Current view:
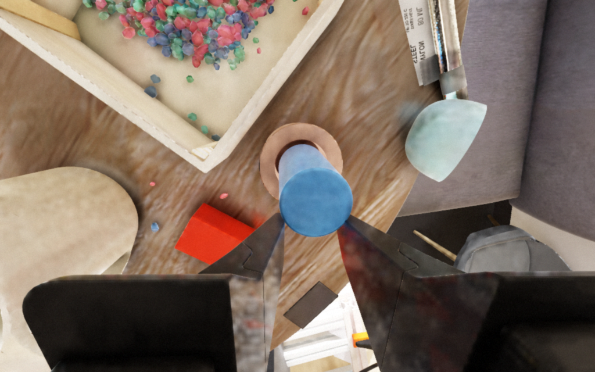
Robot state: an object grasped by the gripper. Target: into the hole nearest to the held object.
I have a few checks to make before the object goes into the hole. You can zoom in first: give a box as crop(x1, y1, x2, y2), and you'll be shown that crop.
crop(260, 120, 380, 240)
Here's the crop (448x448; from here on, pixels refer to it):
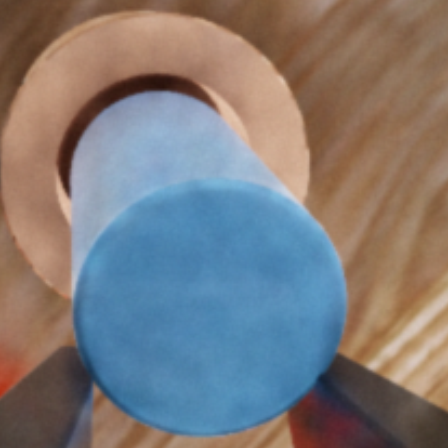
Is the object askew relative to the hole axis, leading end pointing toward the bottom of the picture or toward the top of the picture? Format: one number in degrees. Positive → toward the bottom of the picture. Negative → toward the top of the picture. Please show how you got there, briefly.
Leading end at (157, 177)
50 mm back along its center line: (200, 281)
If it were straight, that would be at (205, 257)
The difference has a component of 23.3 px toward the bottom of the picture
At about 8.3 px/mm, that's 23.3 / 8.3 = 2.8 mm
Its rear end leans asin(2.8 / 50) = 3° that way, so its leading end points toward the top of the picture
Final answer: -3
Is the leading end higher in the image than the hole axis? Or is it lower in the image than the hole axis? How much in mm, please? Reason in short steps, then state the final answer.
Leading end at (157, 177), hole at (155, 175)
Gap along the axis ≈ 4.4 mm
Pushed straight in, it lands at (155, 173)
Its miss has a component of 2.3 px toward the top of the picture
Scale that way ≈ 5.65 px/mm
Offset = 2.3 / 5.65 = 0.4 mm
Final answer: 0.4 mm higher
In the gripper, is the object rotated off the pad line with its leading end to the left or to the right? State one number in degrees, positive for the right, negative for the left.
-2
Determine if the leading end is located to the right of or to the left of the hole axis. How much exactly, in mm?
0.2 mm left
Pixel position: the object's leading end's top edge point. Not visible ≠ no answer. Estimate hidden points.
(158, 90)
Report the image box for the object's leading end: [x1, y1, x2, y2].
[71, 91, 243, 259]
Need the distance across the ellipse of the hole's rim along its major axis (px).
200
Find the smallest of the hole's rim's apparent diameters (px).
194
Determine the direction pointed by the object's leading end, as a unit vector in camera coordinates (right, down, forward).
[-0.08, -0.31, 0.95]
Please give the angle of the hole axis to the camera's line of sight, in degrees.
12
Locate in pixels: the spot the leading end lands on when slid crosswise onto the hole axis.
(158, 180)
